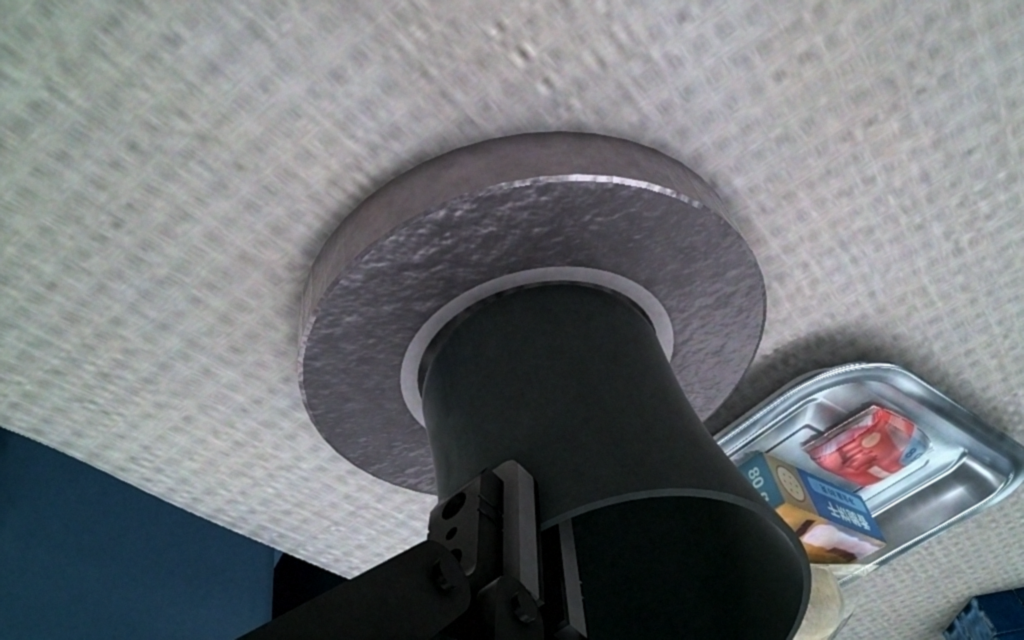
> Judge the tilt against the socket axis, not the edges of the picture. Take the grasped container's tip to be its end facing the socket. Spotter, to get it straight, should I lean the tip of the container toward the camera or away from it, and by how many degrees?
Toward the camera, 13°
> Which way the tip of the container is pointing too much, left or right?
It points too much to the left.
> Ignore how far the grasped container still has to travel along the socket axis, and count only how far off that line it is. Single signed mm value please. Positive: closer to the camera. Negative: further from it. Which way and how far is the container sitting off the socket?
1.2
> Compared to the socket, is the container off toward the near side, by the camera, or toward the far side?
Toward the near side, 1.2 mm.
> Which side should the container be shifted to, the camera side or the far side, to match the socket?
The far side, 1.2 mm.
